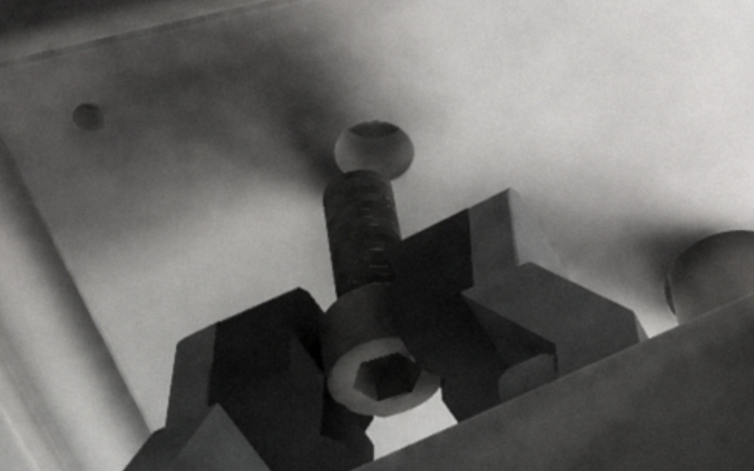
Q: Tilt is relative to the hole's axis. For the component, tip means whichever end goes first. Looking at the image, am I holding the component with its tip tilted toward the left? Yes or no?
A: Yes
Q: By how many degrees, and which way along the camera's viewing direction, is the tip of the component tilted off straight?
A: 5° toward the camera
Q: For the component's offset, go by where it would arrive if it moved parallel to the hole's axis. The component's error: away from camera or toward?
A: Away from the camera.
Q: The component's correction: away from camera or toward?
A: Toward the camera.
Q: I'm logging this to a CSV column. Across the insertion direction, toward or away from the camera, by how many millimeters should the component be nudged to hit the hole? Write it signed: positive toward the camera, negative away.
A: 3.8
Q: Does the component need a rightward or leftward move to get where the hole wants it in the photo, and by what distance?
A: Rightward, 2.0 mm
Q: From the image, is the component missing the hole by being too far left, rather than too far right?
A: Yes
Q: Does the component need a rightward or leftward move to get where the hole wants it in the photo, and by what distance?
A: Rightward, 2.0 mm
